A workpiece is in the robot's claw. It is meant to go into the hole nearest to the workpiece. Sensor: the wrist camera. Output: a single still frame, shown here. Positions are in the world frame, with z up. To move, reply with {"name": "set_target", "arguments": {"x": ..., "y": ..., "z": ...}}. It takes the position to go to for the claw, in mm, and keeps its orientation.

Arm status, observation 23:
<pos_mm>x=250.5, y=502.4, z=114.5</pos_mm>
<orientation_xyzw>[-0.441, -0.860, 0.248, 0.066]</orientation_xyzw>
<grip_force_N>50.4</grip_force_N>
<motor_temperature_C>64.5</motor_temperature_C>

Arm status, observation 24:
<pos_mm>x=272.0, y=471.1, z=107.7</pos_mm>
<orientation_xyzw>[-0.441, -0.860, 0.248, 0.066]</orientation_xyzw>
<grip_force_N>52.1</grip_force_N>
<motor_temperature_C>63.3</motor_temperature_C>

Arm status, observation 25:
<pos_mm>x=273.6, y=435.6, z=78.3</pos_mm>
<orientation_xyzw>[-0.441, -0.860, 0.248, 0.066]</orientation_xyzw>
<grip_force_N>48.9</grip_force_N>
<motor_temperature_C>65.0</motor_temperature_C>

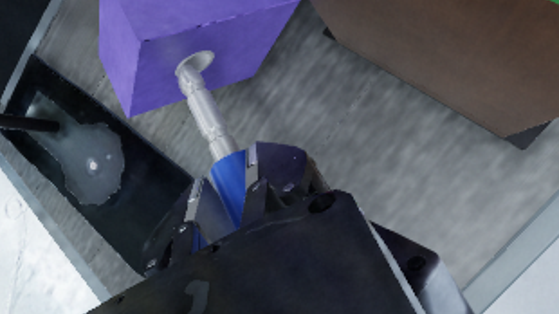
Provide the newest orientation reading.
[-0.441, -0.860, 0.248, 0.066]

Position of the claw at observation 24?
x=272.0, y=471.1, z=107.7

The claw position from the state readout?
x=273.6, y=435.6, z=78.3
